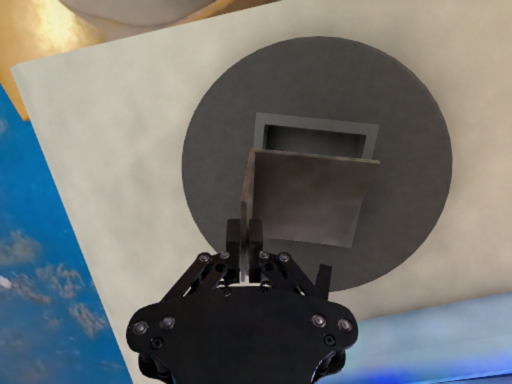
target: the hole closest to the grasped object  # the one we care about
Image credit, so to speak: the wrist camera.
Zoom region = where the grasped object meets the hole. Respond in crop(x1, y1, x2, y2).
crop(190, 50, 420, 280)
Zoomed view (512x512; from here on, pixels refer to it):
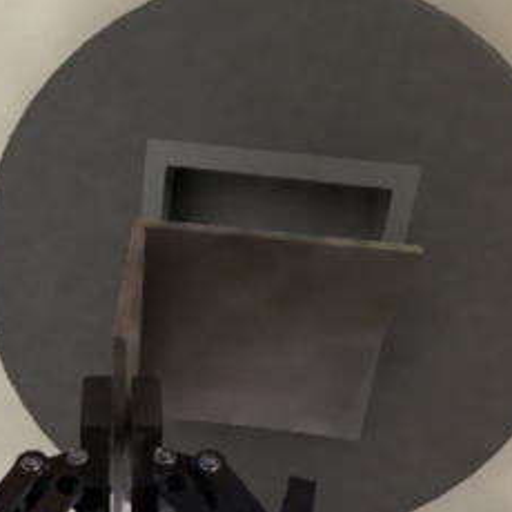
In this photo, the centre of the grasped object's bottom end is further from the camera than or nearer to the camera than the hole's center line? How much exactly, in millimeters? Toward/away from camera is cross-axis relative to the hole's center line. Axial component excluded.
nearer, 0.9 mm
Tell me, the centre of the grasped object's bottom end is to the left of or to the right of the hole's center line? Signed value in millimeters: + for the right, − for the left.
-2.0
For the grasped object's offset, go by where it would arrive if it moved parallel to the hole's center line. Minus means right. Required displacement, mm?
-2.0 mm
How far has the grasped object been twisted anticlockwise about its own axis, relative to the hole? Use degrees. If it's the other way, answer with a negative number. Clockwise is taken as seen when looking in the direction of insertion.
-1
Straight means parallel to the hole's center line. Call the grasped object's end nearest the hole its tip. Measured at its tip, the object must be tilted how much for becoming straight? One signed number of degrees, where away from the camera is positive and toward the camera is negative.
+27°
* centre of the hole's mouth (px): (258, 297)
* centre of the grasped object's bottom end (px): (251, 338)
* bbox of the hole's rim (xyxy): [145, 164, 393, 419]
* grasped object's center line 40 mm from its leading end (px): (252, 459)
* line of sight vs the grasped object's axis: 48°
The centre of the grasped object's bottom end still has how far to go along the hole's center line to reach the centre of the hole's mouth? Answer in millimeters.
Hard to tell from this far: probably 30 to 54 mm. A closer look would help.
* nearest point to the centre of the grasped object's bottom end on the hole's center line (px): (258, 341)
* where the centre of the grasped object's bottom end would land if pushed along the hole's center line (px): (253, 295)
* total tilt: 27°
